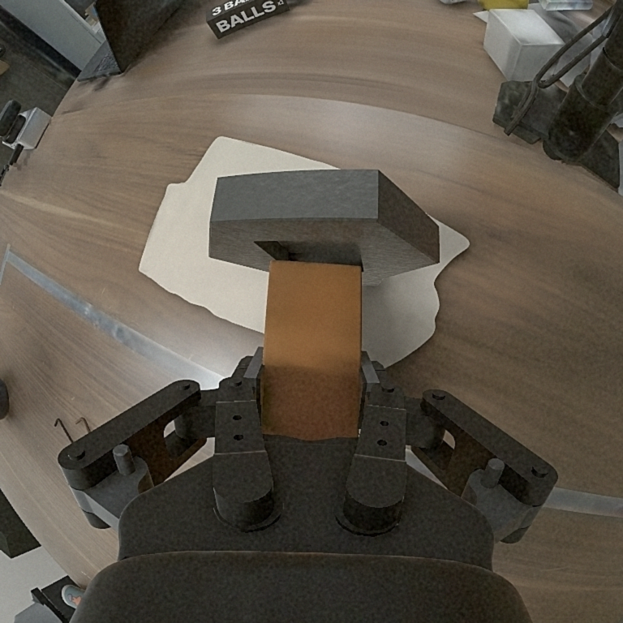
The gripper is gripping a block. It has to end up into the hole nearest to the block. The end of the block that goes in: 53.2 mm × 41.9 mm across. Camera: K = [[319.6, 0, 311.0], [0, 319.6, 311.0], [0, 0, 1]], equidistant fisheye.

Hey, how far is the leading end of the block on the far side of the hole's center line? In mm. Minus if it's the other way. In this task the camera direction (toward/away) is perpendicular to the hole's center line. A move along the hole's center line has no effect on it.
16.9
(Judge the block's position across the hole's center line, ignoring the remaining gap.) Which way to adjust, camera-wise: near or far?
Near.
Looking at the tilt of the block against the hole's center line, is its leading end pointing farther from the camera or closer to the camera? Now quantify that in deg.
9° farther
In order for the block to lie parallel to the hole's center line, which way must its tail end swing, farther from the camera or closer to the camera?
Farther
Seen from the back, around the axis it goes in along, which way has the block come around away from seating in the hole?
Clockwise
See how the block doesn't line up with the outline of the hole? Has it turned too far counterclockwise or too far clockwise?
clockwise
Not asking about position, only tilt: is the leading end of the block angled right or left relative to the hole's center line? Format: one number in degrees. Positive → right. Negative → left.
0
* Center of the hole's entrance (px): (316, 258)
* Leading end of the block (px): (315, 280)
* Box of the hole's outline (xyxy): [252, 241, 364, 272]
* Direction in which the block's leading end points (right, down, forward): [0.07, -0.97, 0.24]
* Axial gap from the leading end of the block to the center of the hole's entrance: 7.9 mm
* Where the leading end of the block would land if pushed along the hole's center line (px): (316, 266)
